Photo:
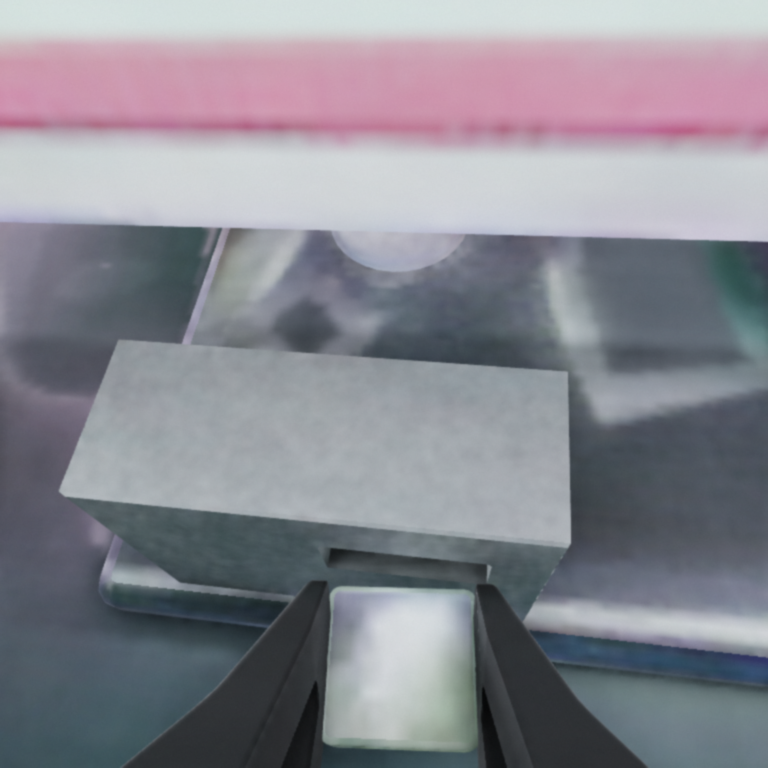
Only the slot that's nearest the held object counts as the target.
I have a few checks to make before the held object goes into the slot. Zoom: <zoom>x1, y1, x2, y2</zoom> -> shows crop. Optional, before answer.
<zoom>280, 420, 620, 760</zoom>
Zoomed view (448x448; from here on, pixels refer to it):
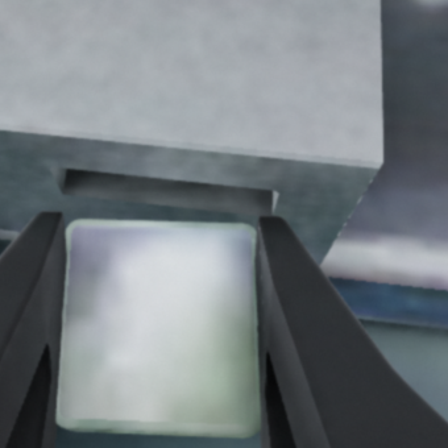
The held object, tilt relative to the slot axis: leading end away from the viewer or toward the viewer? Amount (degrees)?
1° away
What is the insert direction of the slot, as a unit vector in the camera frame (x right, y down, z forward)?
[0.12, -0.86, 0.50]
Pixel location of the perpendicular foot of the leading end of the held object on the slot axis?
(161, 220)
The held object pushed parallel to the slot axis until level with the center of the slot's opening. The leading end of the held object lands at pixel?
(165, 201)
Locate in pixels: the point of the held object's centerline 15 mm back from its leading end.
(159, 353)
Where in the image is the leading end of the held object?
(162, 227)
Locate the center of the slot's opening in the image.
(164, 192)
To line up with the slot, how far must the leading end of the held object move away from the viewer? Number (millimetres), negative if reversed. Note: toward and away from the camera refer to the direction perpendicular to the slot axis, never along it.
-4
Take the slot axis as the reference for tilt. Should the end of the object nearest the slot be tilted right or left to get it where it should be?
right
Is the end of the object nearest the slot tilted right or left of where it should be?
left
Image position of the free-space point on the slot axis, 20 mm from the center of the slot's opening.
(145, 363)
